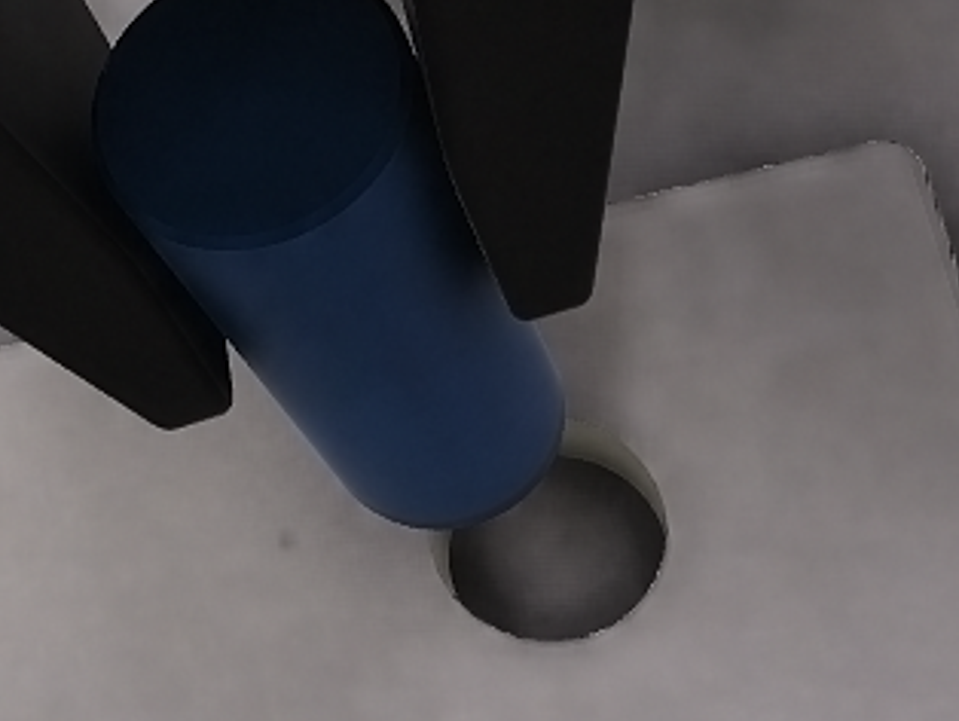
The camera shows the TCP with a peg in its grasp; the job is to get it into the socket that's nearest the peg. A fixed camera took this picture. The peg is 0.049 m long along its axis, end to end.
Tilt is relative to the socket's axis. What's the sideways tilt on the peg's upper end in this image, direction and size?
Left, 4°
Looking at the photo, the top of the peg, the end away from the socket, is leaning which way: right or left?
left
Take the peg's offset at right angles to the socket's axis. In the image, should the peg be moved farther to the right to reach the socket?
Yes
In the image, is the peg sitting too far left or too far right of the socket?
Left
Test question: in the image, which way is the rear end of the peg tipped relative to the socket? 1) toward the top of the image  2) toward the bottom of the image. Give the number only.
1
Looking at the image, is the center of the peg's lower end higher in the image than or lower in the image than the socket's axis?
higher
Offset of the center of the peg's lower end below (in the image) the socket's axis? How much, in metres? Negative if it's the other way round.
-0.0039
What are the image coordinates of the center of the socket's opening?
(544, 527)
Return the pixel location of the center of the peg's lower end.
(442, 417)
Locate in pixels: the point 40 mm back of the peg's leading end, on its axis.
(290, 170)
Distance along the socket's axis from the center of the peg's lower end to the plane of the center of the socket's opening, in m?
Hard to tell when looking along the axis: about 0.0100 to 0.0280 m. A side view would settle it.
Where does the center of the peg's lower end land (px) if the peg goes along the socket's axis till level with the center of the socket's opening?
(473, 480)
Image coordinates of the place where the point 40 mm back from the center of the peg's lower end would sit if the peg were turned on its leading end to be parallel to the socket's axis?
(353, 233)
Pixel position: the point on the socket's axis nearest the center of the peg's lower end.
(522, 468)
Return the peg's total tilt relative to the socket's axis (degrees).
7°
